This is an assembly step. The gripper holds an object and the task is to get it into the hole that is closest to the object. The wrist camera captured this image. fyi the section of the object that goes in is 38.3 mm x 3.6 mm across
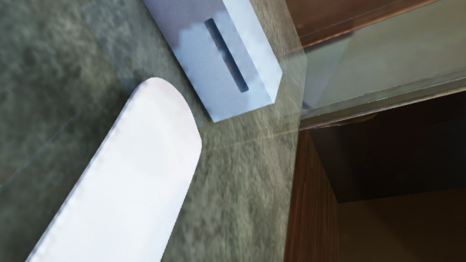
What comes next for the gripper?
Swing the object's rear end 8° left and 3° down in the image, pivoting on its leading end. Shift the object 12 mm right and 10 mm up in the image. Then push it straight in.
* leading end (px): [182, 101]
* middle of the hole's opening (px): [227, 57]
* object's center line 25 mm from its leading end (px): [167, 131]
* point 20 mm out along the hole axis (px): [216, 74]
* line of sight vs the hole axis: 26°
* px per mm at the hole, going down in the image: 2.0
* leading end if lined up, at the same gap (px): [209, 84]
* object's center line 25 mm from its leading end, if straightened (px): [159, 133]
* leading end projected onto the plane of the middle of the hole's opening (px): [203, 73]
